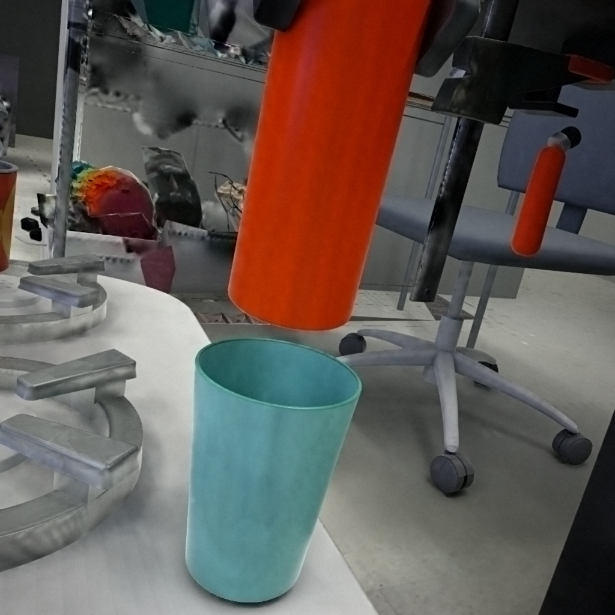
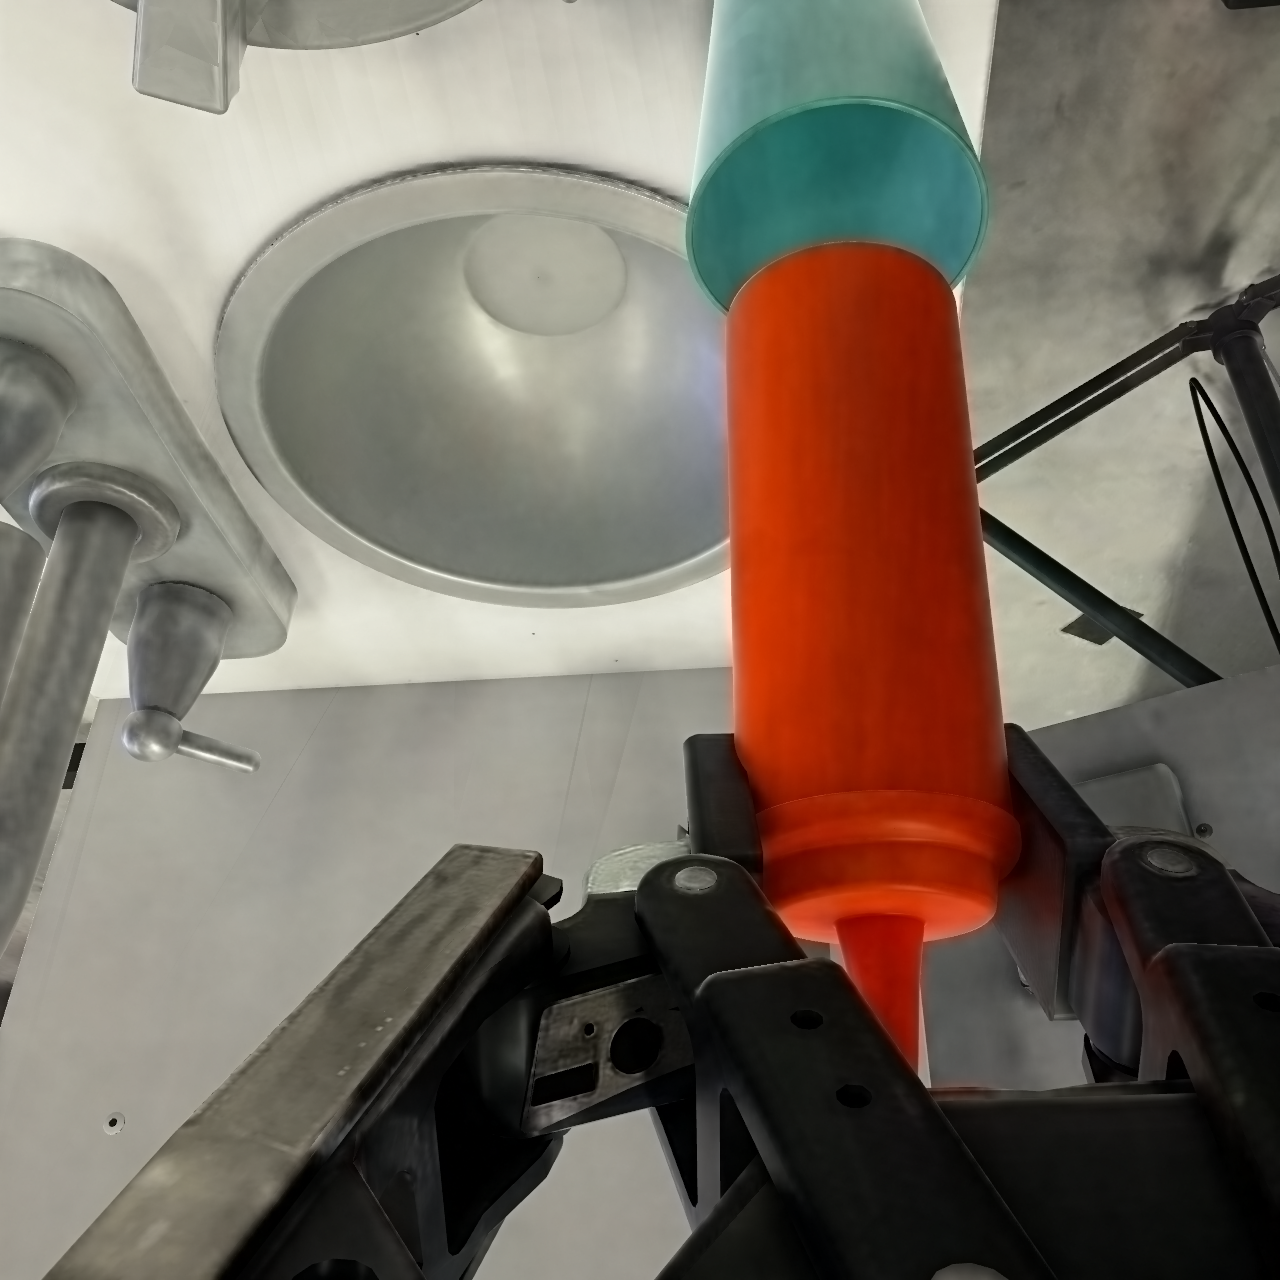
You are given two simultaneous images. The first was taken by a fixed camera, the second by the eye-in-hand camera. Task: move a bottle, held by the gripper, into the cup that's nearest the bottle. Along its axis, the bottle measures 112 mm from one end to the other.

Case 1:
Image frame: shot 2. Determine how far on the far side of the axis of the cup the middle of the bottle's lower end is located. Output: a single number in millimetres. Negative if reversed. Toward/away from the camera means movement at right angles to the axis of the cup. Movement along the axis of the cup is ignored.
0.0

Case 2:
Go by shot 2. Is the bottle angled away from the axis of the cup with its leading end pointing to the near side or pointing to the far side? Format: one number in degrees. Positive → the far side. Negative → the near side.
-6

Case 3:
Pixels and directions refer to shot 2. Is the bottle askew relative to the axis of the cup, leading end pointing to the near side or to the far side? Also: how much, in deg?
6° to the near side

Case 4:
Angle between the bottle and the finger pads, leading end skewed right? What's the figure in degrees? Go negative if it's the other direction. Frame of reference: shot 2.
3

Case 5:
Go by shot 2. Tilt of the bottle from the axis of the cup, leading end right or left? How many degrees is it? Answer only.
2° right

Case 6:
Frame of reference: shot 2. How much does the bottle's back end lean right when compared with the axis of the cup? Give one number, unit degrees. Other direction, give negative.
-2

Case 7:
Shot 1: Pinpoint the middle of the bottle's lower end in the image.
(289, 303)

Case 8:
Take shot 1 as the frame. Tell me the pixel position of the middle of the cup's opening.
(279, 368)

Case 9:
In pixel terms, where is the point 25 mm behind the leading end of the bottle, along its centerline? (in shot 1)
(308, 218)

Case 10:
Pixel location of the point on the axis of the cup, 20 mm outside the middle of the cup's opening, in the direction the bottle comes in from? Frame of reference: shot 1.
(292, 303)

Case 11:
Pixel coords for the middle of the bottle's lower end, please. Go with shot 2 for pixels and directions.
(839, 320)

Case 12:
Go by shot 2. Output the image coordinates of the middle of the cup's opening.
(835, 234)

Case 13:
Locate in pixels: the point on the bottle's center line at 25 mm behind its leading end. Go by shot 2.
(848, 454)

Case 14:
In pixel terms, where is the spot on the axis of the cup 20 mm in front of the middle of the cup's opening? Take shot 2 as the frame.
(844, 320)

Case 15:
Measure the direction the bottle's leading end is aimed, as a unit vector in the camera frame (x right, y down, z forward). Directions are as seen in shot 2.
[0.02, -0.89, 0.45]

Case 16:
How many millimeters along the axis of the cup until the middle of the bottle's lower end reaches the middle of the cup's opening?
19.9 mm

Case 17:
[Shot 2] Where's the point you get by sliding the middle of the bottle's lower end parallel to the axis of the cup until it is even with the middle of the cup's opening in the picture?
(830, 235)

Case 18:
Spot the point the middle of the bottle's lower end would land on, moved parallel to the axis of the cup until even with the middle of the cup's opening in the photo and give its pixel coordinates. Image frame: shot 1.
(277, 369)

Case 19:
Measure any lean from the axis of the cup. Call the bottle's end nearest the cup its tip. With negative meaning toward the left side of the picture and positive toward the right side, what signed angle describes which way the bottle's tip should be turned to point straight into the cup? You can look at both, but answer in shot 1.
+2°

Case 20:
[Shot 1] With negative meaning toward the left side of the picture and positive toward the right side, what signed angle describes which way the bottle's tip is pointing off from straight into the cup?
-2°
